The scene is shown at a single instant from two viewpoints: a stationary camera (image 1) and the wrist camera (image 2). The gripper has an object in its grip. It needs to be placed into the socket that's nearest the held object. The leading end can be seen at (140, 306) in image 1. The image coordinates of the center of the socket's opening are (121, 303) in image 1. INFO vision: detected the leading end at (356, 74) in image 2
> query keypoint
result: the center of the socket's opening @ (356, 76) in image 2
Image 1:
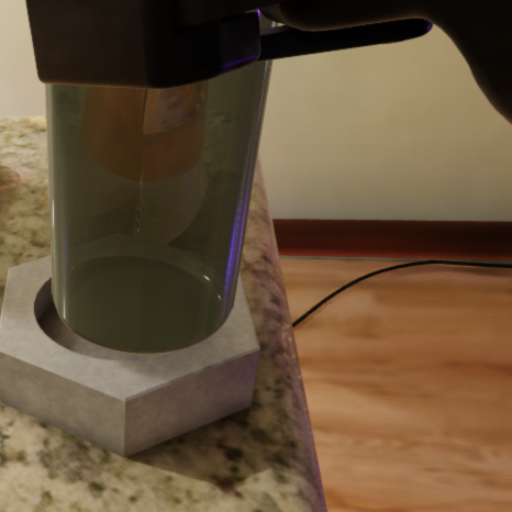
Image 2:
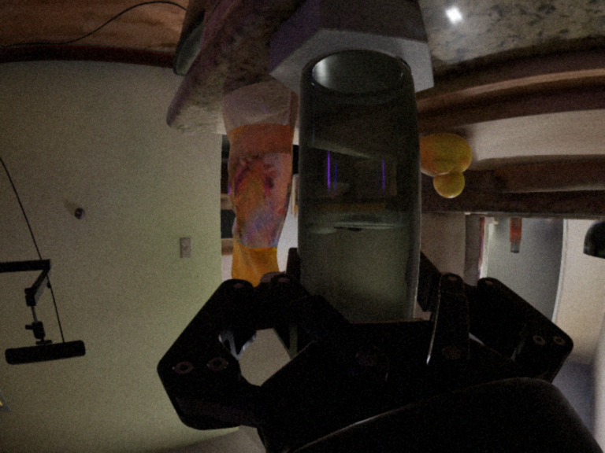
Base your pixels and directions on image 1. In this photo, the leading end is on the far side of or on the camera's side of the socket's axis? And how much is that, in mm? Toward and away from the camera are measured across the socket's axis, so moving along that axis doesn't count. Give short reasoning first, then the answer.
Image 1: leading end at (140, 306), socket at (121, 303)
Image 2: leading end at (356, 74), socket at (356, 76)
Let g be the gap along the axis, d the offset away from image 1's camera, and s the offset to the right in image 1
s ≈ 7.5 mm
In image 1 it looks -1.1 mm out along the axis: 0.8 g + 0.59 d - 0.01 s = -1.1
In image 2 it looks -0.2 mm across the axis (right is positive): -0.73 d - 0.68 s = -0.2
Solving: g = 3.7 mm, d = -6.7 mm
Final answer: Camera's side, 6.7 mm
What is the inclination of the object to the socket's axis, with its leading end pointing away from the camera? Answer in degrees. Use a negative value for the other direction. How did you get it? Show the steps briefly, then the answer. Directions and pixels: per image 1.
Leading end at (140, 306)
50 mm back along its center line: (146, 192)
If it were straight, that would be at (144, 192)
The difference has a component of 0.1 px away from the camera
At about 1.35 px/mm, that's 0.1 / 1.35 = 0.1 mm
Its tail end leans asin(0.1 / 50) = 0° that way
Final answer: 0
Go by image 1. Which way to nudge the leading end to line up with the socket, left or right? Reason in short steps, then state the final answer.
Leading end at (140, 306), socket at (121, 303)
Gap along the axis ≈ 3.7 mm
Pushed straight in, it lands at (139, 313)
Its miss has a component of 19.0 px right
Scale that way ≈ 2.54 px/mm
Offset = 19.0 / 2.54 = 7.5 mm
Final answer: Left
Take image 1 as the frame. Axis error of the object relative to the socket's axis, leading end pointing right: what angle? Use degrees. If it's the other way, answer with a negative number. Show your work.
Leading end at (140, 306)
50 mm back along its center line: (146, 192)
If it were straight, that would be at (144, 192)
The difference has a component of 2.3 px right
At about 2.92 px/mm, that's 2.3 / 2.92 = 0.8 mm
Its tail end leans asin(0.8 / 50) = 1° that way, so its leading end points left
Final answer: -1
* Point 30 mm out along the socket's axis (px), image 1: (122, 240)
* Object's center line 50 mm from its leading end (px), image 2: (359, 151)
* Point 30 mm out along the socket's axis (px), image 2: (359, 118)
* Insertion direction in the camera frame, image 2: [0.00, -1.00, -0.05]
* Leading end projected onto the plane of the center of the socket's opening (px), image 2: (355, 69)
